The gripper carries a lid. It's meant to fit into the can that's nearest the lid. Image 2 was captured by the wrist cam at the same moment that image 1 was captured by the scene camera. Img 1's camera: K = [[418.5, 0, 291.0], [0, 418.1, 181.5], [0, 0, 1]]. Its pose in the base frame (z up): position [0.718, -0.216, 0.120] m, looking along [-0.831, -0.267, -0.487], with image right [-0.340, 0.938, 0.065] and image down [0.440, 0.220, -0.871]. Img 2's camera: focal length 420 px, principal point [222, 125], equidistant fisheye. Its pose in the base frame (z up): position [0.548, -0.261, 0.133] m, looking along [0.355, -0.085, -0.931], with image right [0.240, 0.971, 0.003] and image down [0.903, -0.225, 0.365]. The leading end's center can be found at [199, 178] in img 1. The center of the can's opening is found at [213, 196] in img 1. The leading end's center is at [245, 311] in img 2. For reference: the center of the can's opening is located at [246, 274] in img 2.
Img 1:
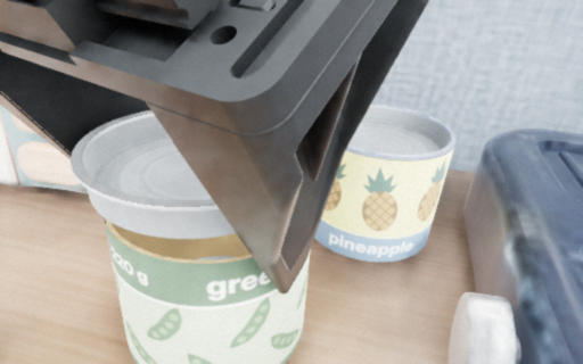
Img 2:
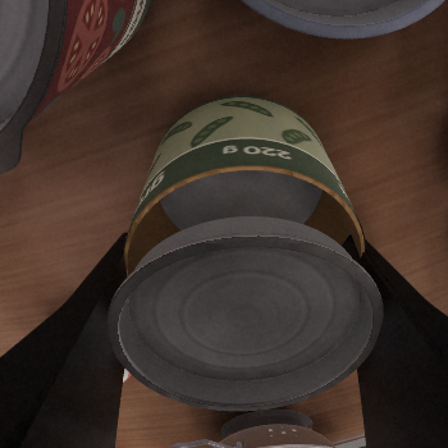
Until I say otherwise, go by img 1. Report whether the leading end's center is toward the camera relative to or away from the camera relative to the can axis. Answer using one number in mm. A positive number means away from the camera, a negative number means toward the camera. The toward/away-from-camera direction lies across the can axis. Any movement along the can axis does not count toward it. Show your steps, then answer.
Img 1: leading end at [199, 178], can at [213, 196]
Img 2: leading end at [245, 311], can at [246, 274]
Let g be the gap along the axis, d the offset away from img 1's camera, and s the offset to the right in img 1
s ≈ -3.9 mm
In img 1 it looks 5.4 mm out along the axis: 0.85 g + 0.52 d + 0.01 s = 5.4
In img 2 it looks 9.4 mm out along the axis: 0.67 g - 0.57 d - 0.48 s = 9.4
Solving: g = 8.4 mm, d = -3.3 mm
Final answer: -3.3
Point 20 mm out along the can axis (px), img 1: [211, 137]
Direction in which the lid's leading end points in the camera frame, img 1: [-0.06, 0.87, 0.49]
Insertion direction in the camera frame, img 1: [-0.07, 0.87, 0.49]
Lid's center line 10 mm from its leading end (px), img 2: [247, 342]
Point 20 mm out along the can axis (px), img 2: [250, 333]
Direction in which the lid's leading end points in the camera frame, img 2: [0.00, -0.37, 0.93]
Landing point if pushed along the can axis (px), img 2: [243, 288]
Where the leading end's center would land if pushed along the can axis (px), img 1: [200, 203]
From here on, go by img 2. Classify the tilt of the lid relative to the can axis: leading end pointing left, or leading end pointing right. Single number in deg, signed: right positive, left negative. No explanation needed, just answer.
0
